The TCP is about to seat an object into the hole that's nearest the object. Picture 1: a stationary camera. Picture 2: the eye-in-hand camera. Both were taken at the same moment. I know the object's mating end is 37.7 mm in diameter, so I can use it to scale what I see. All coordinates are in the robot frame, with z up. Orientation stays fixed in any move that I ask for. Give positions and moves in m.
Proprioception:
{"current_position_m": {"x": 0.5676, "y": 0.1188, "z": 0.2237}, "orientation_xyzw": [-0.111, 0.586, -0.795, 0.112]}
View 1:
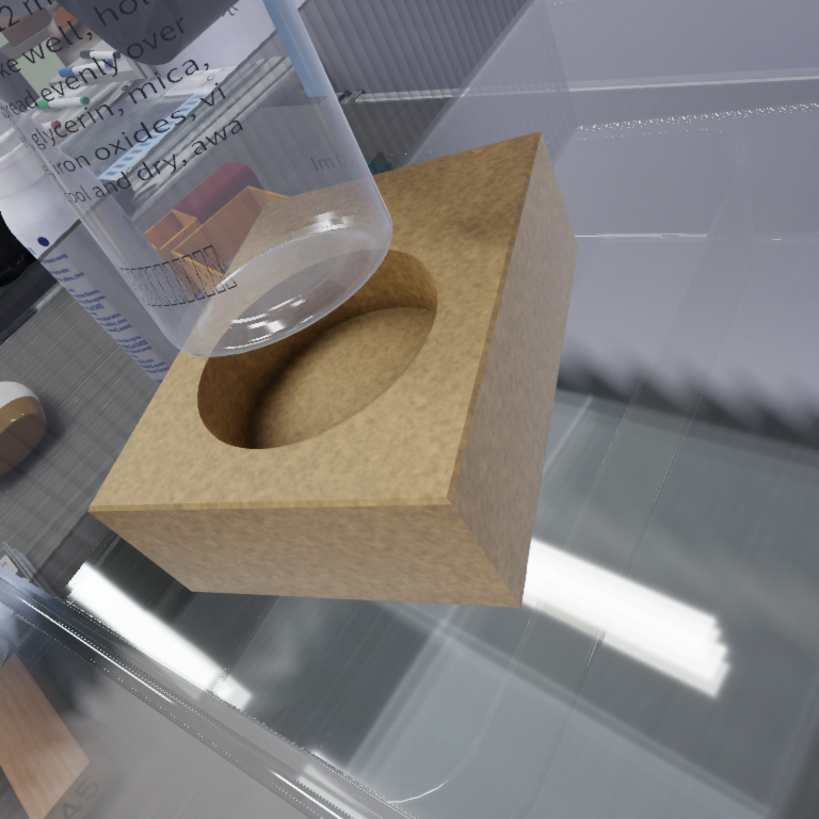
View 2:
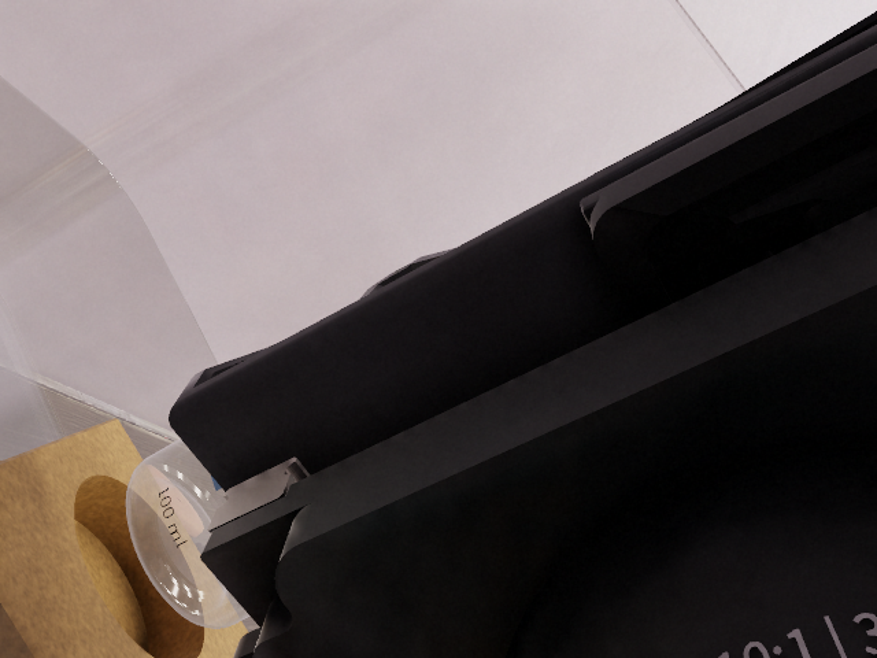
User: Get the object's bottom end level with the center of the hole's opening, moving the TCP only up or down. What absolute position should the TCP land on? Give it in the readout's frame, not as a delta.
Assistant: {"x": 0.5676, "y": 0.1188, "z": 0.2138}
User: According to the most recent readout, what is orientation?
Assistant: [-0.111, 0.586, -0.795, 0.112]
